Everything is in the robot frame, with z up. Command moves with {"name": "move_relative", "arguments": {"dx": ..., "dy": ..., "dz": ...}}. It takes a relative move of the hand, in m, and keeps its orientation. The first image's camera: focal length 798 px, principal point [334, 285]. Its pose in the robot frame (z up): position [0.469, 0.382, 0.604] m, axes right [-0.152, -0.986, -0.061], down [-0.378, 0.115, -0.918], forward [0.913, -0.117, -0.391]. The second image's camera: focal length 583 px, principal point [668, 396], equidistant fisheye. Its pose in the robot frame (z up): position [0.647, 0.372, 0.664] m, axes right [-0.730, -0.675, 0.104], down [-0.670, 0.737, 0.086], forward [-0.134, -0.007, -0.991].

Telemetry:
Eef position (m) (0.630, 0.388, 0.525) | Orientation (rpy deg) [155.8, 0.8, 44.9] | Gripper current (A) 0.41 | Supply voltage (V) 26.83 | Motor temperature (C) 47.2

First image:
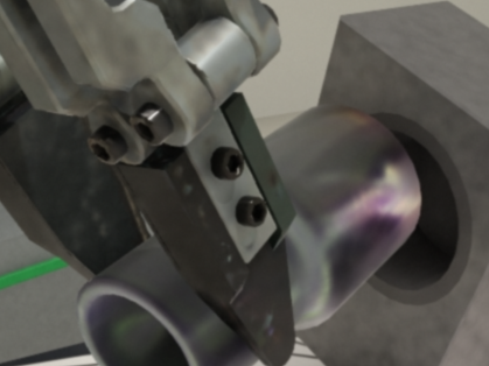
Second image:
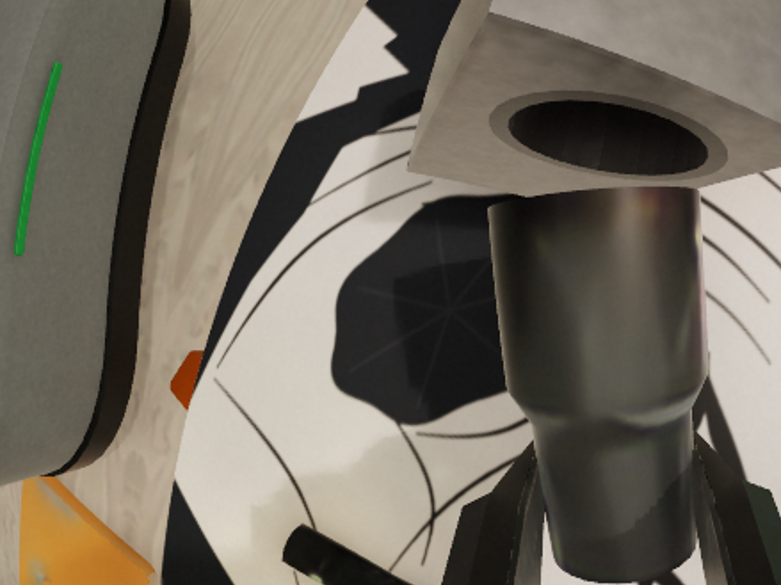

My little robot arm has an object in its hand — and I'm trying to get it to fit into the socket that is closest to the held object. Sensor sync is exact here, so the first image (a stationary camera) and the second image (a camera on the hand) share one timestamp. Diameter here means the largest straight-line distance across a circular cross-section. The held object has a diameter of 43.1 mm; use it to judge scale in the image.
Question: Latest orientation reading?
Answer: [155.8, 0.8, 44.9]
